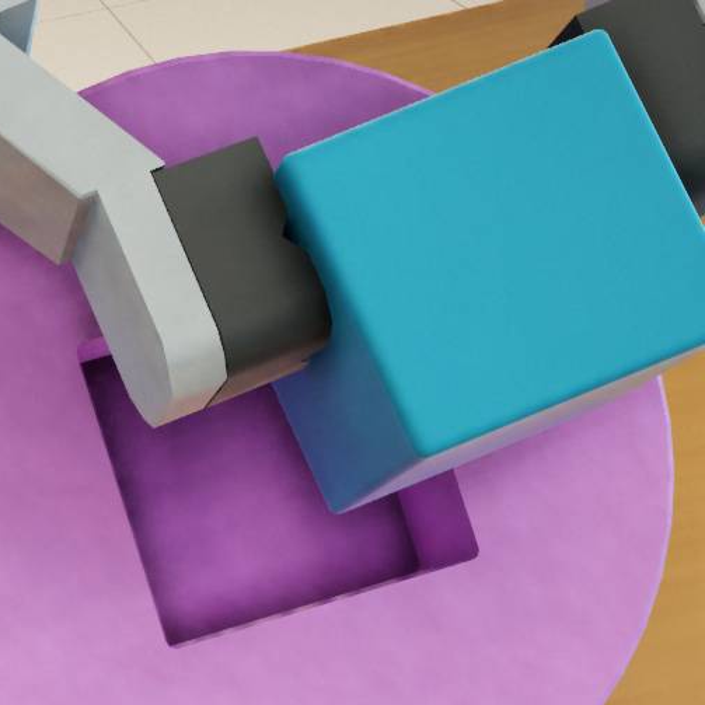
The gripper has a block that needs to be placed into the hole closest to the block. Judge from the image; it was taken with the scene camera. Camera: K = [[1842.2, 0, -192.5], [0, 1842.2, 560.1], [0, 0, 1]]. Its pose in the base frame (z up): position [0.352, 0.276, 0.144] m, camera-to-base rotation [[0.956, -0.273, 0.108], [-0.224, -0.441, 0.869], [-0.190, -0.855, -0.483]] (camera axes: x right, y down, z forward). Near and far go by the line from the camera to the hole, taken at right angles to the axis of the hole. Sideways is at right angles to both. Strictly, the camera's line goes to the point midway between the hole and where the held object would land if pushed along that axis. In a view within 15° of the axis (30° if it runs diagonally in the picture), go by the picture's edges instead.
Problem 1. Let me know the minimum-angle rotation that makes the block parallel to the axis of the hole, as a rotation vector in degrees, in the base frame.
[4, 3, 5]
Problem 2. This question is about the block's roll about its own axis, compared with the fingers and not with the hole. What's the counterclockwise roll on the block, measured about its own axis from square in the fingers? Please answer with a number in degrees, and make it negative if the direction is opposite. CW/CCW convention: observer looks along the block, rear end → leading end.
1
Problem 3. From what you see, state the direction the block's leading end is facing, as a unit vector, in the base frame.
[0.10, 0.79, -0.60]
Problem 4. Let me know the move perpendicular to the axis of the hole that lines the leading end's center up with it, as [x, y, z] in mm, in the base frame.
[-14.0, -3.9, -6.0]
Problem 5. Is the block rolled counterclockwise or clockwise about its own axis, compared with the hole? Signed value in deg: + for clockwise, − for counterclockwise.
-6
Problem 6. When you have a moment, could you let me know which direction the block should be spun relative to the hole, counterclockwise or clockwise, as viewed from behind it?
Clockwise
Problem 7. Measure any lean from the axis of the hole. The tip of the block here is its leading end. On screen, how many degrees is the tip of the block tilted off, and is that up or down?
5°, down
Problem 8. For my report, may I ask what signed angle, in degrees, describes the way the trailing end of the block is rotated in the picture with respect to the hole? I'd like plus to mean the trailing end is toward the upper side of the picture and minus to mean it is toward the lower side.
+5°
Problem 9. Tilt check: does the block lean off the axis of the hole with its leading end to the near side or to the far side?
far side
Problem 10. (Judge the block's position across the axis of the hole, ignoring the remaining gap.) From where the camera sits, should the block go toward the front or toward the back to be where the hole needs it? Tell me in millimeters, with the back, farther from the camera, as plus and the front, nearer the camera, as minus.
-15 mm
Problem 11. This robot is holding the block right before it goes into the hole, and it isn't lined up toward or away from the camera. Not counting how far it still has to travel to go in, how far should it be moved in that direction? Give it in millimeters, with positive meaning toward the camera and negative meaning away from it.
+15 mm
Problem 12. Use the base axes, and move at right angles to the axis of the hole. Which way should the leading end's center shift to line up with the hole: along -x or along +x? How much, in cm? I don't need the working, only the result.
-x, 1.4 cm
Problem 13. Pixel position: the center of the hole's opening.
(278, 451)
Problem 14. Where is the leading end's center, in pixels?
(410, 332)
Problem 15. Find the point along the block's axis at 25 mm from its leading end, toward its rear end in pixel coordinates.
(500, 251)
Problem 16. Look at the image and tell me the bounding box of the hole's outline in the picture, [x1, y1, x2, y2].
[73, 257, 481, 651]
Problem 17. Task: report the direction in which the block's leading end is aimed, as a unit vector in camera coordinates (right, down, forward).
[0.03, 0.14, 0.99]
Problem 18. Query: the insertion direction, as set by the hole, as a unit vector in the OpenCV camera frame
[-0.08, 0.10, 0.99]
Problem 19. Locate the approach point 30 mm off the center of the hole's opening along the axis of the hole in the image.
(404, 392)
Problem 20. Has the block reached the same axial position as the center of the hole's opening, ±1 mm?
no
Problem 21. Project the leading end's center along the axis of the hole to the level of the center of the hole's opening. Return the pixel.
(389, 343)
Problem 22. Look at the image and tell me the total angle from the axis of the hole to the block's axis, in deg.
7°
